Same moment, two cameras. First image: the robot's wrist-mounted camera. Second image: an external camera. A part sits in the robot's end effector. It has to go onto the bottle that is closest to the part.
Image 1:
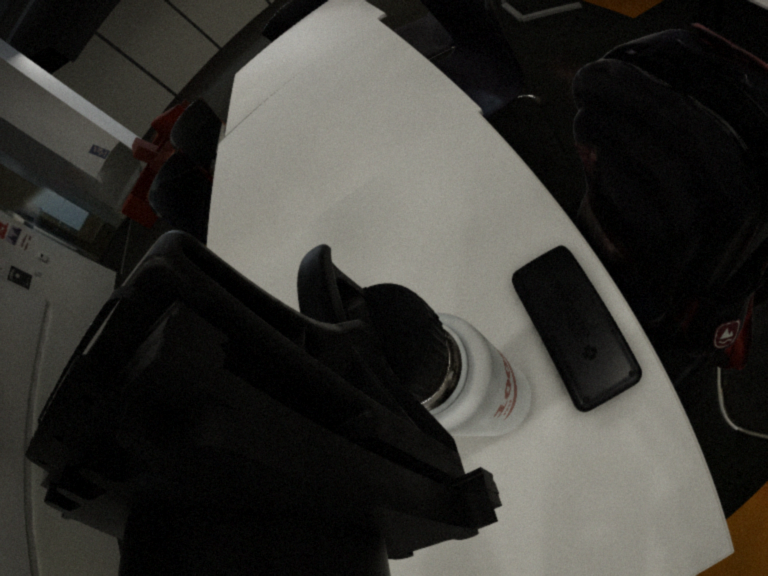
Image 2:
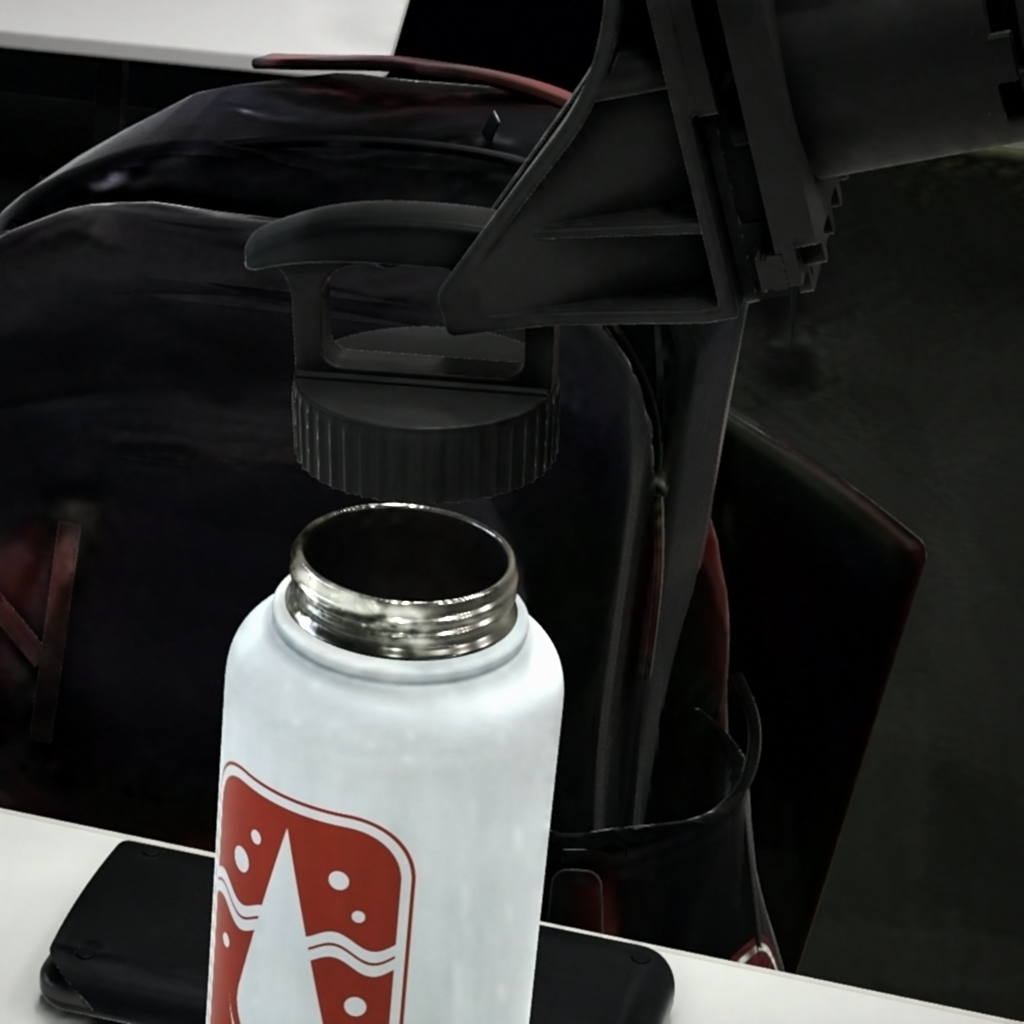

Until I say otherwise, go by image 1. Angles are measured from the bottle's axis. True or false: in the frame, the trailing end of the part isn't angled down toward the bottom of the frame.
True
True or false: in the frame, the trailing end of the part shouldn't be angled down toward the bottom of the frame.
False
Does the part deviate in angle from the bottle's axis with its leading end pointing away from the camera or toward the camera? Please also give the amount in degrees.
2.8 degrees toward
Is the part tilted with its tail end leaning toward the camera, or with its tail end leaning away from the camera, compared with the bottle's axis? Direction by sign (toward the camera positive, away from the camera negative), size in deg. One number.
-2.8
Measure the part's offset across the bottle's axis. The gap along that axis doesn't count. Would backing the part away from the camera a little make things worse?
No
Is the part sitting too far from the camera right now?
No
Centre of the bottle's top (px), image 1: (407, 362)
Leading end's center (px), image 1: (391, 353)
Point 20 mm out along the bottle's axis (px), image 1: (392, 355)
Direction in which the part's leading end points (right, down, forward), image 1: [0.52, 0.43, 0.74]
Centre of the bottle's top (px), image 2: (405, 551)
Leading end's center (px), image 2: (426, 450)
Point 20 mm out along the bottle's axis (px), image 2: (411, 483)
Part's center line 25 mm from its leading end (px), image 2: (426, 361)
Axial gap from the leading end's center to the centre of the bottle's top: 28.6 mm
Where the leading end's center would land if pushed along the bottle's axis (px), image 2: (418, 547)
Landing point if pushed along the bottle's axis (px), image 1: (413, 363)
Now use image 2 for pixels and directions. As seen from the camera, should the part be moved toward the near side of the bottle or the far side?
near
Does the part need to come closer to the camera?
Yes.
